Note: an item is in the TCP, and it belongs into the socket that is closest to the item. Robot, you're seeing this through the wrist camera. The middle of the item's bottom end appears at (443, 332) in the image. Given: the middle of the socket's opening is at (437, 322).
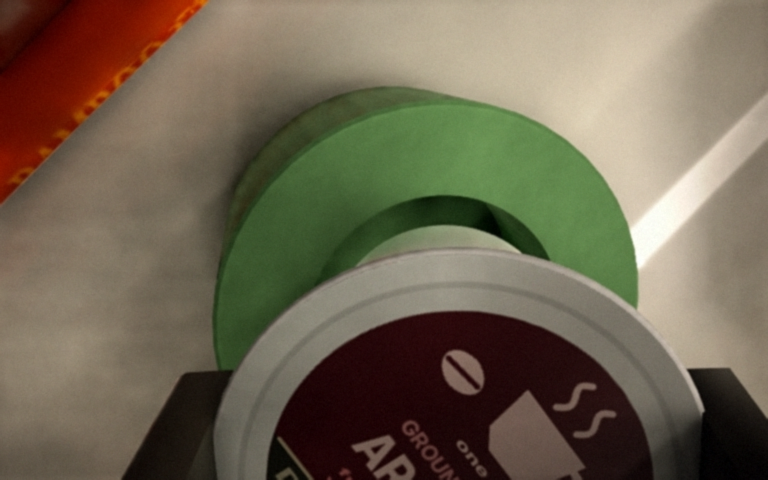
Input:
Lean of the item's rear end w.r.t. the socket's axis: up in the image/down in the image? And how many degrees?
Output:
1° up

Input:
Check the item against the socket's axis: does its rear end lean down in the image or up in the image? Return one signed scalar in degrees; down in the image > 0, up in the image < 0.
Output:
-1

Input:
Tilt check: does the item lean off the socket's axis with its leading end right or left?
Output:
right

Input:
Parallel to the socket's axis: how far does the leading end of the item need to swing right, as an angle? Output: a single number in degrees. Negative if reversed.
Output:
-13
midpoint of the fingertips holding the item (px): (452, 428)
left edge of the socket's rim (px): (306, 332)
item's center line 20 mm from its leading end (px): (448, 386)
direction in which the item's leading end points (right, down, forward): [0.05, -0.24, 0.97]
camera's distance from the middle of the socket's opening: 11.8 cm
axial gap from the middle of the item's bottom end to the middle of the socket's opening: 4 mm
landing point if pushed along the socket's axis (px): (437, 323)
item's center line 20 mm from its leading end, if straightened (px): (482, 389)
